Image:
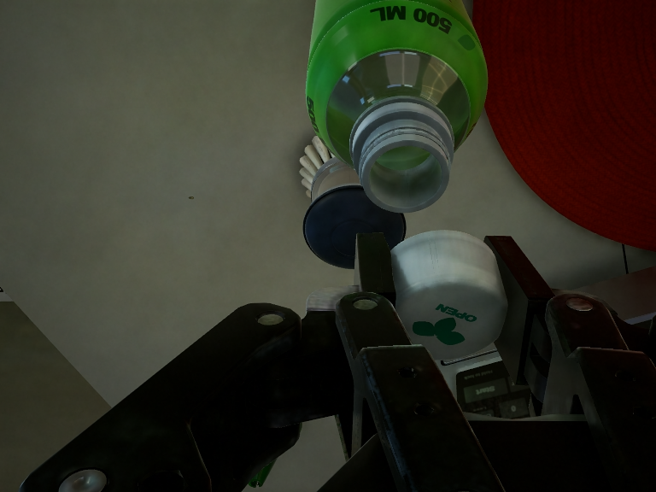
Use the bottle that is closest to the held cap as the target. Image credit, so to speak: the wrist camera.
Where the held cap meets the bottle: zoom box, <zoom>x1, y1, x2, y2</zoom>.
<zoom>260, 30, 600, 370</zoom>
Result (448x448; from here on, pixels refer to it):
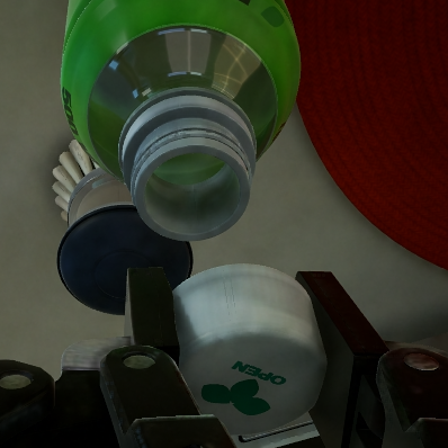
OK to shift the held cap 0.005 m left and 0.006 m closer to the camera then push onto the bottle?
No. Tilt the held cap's back end 5° closer to the camera, pivoting on its leading end. Then make that move, and slide it straight on.
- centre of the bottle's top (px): (192, 195)
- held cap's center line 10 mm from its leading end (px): (240, 357)
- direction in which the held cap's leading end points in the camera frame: [-0.01, -0.68, 0.73]
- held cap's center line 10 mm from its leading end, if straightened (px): (238, 354)
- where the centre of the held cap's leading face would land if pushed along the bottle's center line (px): (217, 216)
